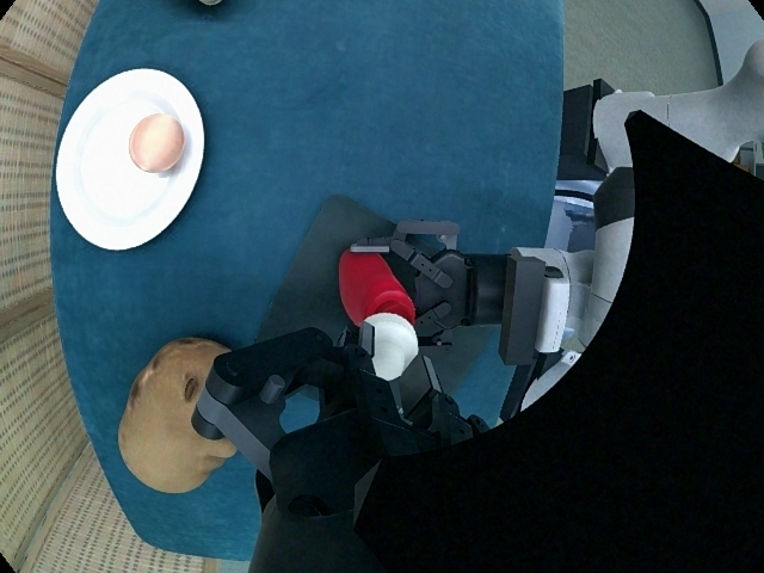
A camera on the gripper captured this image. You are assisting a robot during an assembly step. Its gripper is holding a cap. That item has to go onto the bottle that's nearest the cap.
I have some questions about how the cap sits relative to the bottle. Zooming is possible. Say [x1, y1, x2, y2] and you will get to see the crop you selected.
[280, 260, 420, 400]
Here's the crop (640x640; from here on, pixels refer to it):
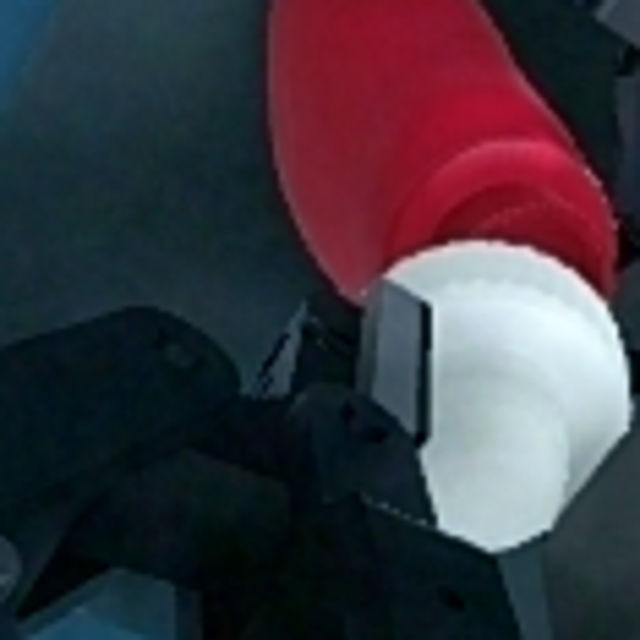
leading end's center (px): (478, 375)
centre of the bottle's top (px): (528, 292)
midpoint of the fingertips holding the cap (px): (488, 447)
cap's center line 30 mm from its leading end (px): (484, 492)
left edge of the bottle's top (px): (438, 301)
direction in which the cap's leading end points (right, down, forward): [-0.01, -0.28, 0.96]
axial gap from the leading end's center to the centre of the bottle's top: 41 mm
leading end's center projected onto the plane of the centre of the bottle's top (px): (406, 268)
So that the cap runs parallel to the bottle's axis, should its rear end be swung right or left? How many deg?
right, 15 deg
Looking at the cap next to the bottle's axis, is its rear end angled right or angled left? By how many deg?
left, 15 deg
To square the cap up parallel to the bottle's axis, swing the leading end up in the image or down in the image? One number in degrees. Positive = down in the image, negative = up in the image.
1
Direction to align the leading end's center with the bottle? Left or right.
right
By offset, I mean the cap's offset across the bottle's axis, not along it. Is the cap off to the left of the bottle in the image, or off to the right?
It's off to the left.
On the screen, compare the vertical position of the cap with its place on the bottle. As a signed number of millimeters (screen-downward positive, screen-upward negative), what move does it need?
+6 mm
